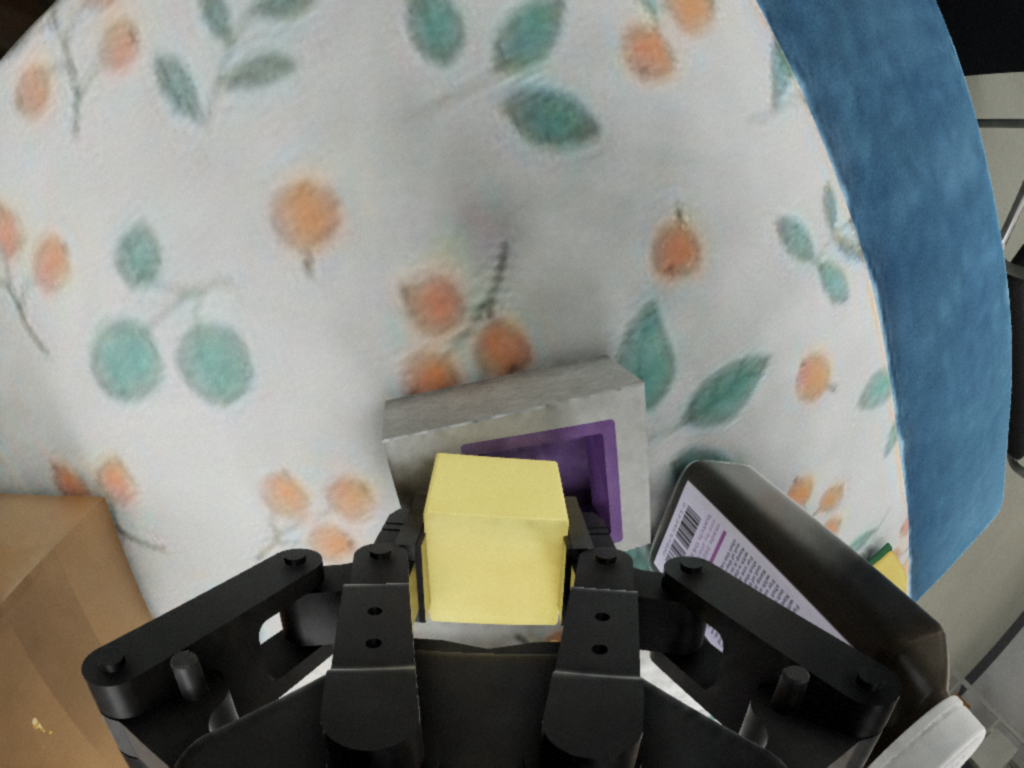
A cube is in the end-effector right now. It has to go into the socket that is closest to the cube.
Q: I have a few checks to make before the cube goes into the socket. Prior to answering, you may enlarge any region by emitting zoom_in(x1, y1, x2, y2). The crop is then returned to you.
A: zoom_in(210, 310, 650, 750)
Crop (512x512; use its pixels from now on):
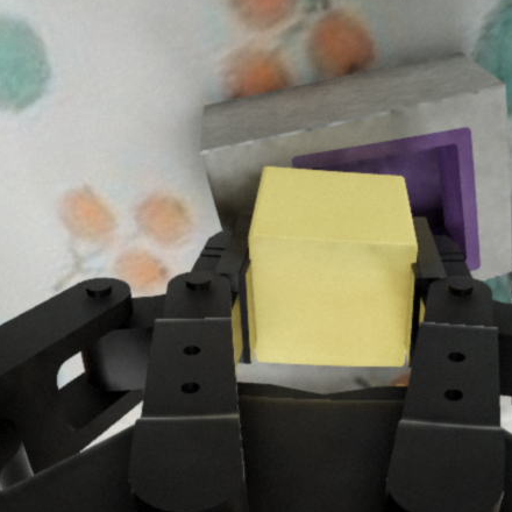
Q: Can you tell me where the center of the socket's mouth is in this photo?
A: (394, 219)
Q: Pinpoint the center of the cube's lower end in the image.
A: (333, 231)
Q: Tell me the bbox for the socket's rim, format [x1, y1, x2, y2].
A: [310, 136, 466, 294]
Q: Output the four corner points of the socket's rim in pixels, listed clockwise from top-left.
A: (310, 170), (456, 136), (466, 260), (336, 294)
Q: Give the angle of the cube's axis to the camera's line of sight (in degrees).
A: 31°
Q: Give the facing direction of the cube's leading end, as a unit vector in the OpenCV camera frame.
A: [-0.01, -0.29, 0.96]
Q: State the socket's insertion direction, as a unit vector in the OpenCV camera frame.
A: [-0.19, -0.31, 0.93]
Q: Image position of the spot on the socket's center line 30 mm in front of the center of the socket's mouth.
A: (426, 281)
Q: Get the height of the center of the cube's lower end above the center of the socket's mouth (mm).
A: 4.2 mm
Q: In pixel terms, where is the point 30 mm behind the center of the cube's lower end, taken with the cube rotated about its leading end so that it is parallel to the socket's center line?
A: (356, 299)
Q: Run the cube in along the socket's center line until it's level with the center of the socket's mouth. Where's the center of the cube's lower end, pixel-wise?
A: (331, 223)
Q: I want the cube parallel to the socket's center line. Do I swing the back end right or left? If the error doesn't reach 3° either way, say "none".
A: right
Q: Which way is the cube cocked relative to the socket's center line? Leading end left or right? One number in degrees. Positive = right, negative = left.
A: 10
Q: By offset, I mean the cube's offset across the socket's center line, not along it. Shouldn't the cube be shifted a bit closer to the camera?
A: No
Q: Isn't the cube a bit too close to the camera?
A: Yes
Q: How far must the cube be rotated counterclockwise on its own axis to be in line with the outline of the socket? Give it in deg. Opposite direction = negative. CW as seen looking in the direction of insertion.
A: 10
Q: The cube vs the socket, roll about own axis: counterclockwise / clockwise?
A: clockwise
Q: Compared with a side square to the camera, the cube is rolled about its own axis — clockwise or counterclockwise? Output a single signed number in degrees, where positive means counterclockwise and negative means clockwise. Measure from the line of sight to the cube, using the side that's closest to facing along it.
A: 2
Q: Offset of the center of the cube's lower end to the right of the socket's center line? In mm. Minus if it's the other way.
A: -16.6
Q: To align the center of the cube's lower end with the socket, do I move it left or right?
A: right
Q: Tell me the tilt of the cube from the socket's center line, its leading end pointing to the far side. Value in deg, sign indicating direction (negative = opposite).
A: 5
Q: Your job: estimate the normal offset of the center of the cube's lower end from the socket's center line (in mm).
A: 18.0 mm
